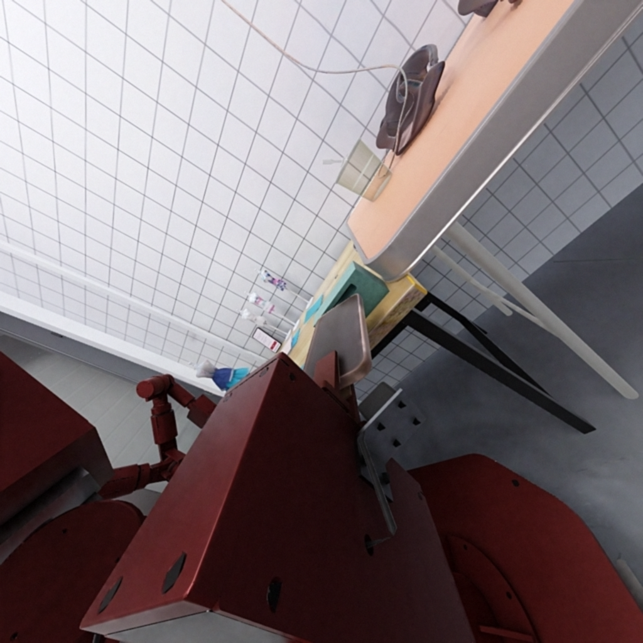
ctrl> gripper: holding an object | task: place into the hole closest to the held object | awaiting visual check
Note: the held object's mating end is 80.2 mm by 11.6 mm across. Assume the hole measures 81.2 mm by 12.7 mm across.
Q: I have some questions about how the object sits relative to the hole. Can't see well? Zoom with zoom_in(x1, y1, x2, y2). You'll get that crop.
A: zoom_in(280, 260, 410, 390)
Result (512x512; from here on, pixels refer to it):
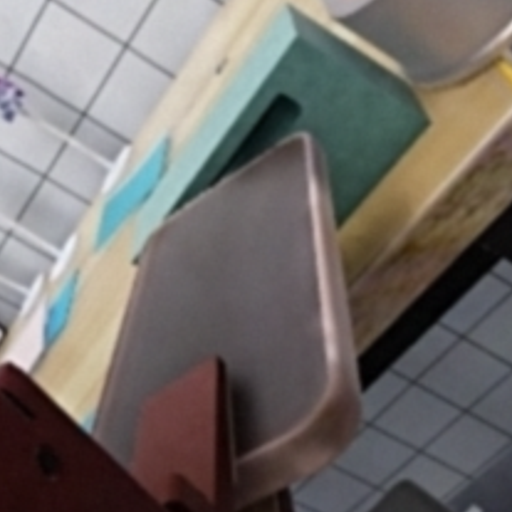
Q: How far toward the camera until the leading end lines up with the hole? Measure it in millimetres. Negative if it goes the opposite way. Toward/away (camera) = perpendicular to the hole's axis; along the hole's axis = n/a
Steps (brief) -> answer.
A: Leading end at (231, 189), hole at (233, 177)
Gap along the axis ≈ 15.7 mm
Pushed straight in, it lands at (230, 171)
Its miss has a component of 7.0 px toward the camera
Scale that way ≈ 2.17 px/mm
Offset = 7.0 / 2.17 = 3.2 mm
So: -3.2
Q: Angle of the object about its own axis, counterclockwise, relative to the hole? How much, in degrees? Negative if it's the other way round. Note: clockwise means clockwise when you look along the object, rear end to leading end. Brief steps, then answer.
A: Across its leading end, its midline runs from (167, 232) to (300, 142)
Matched to the hole, that would run from (186, 248) to (280, 124)
So it's rolled about 19° clockwise
So: -19
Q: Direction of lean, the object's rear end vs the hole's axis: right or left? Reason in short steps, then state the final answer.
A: Leading end at (231, 189)
50 mm back along its center line: (224, 251)
If it were straight, that would be at (235, 258)
The difference has a component of 10.3 px left
At about 2.96 px/mm, that's 10.3 / 2.96 = 3.5 mm
Its rear end leans asin(3.5 / 50) = 4° that way, so its leading end points right
So: Left
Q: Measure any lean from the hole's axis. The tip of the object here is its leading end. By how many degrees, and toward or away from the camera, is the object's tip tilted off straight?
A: 4 degrees, away from the camera.
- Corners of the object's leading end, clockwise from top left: (158, 222), (292, 131), (309, 153), (175, 241)
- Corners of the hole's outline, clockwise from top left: (279, 91), (306, 107), (193, 254), (168, 240)
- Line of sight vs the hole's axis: 27 deg
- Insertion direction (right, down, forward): [0.04, -0.53, 0.85]
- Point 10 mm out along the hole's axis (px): (234, 189)
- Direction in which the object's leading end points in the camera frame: [0.12, -0.48, 0.87]
